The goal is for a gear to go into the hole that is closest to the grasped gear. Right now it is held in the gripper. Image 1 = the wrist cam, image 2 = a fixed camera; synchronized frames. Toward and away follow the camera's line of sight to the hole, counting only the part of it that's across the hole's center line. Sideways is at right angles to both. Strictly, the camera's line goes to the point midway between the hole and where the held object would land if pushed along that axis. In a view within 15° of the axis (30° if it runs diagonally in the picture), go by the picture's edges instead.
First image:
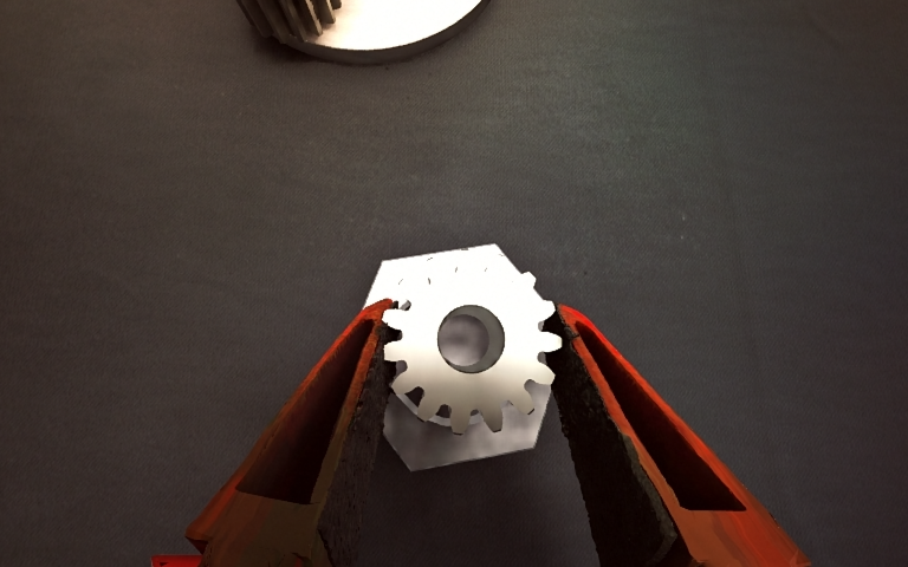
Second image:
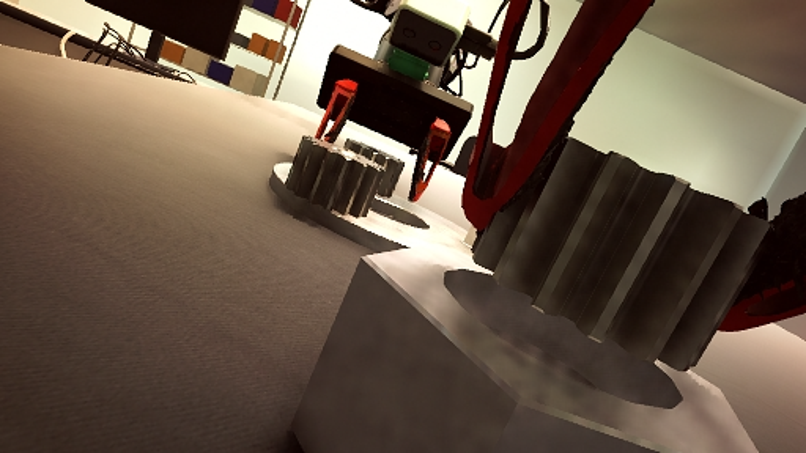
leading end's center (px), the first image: [463, 339]
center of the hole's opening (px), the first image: [455, 351]
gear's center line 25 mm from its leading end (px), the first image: [471, 338]
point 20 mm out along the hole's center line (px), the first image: [458, 353]
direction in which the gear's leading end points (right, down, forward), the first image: [-0.04, 0.17, 0.99]
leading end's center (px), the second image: [574, 302]
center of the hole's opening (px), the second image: [555, 326]
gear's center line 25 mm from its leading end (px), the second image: [640, 178]
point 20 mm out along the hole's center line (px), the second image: [607, 226]
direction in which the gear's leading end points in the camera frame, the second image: [-0.40, 0.90, 0.18]
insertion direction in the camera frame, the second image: [-0.39, 0.90, 0.19]
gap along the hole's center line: 4.7 mm
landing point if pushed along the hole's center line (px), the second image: [562, 324]
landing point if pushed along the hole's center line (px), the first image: [463, 339]
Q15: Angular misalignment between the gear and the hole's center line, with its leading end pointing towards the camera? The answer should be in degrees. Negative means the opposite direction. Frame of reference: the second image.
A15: 1
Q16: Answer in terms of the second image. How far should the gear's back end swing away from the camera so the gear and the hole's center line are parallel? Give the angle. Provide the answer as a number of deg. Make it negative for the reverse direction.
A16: -1
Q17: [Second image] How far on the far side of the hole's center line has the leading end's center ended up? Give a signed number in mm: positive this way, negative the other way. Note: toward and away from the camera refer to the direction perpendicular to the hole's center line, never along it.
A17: 4.1
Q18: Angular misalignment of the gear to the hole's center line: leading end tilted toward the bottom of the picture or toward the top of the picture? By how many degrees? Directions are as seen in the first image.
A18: 0 degrees
